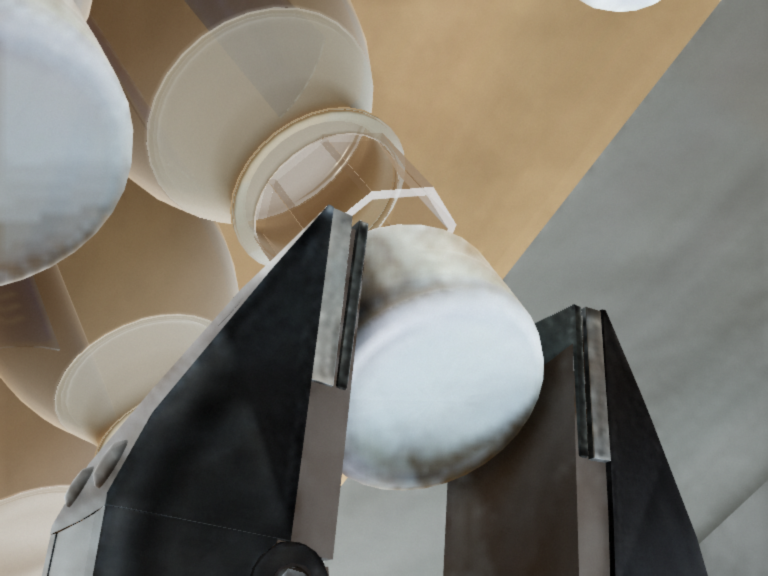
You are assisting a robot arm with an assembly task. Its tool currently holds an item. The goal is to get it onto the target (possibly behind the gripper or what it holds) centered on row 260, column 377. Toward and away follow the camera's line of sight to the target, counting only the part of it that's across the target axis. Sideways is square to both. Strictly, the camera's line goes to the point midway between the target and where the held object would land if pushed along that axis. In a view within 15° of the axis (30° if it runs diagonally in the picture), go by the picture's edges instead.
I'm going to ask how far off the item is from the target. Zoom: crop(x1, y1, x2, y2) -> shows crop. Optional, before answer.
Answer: crop(210, 140, 580, 510)
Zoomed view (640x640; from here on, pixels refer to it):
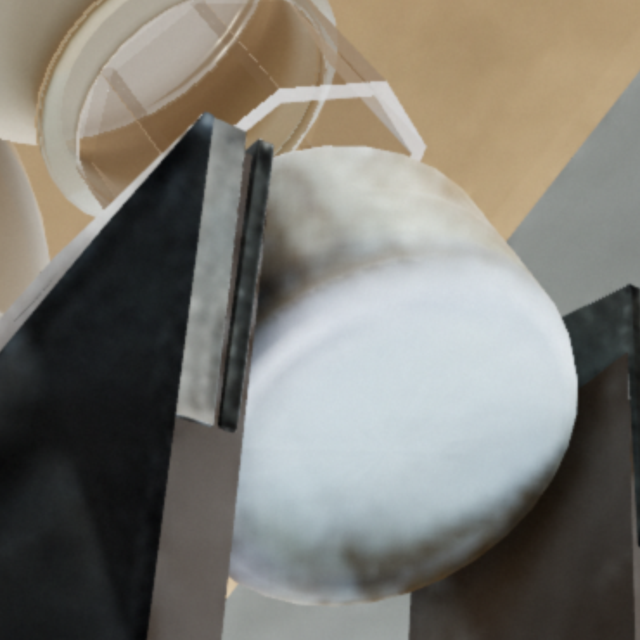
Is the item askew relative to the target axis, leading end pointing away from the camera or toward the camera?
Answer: Away
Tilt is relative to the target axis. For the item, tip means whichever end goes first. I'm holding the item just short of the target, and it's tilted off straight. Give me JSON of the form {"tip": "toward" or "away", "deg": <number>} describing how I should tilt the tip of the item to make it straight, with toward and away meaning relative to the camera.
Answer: {"tip": "toward", "deg": 21}
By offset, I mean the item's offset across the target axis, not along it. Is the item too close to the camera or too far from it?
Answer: Too far
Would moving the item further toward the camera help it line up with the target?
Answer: Yes
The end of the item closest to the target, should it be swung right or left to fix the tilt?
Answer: It should be swung left.
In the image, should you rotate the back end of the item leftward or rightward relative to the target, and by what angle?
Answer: Rightward, 4°
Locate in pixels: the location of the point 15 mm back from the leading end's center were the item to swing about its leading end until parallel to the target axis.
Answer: (414, 451)
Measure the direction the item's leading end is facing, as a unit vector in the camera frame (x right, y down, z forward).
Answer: [-0.27, -0.47, 0.84]
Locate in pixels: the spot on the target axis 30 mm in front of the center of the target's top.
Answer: (495, 467)
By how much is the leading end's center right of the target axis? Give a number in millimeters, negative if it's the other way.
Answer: -4.0
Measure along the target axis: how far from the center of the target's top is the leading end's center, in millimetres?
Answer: 8.3 mm
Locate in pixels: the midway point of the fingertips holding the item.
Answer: (357, 296)
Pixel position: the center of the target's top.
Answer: (290, 208)
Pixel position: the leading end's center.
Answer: (316, 321)
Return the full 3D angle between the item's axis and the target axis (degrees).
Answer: 21 deg
